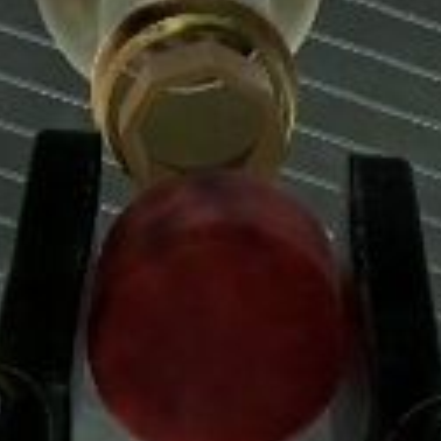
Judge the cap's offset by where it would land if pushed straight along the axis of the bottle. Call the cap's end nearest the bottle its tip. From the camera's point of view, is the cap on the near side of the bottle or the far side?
The far side.
